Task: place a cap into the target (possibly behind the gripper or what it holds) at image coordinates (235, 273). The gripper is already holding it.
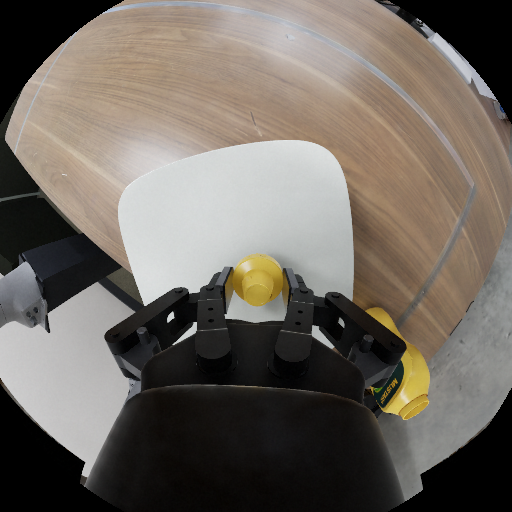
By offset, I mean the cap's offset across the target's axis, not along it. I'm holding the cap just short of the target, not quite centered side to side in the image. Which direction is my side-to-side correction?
Leftward.
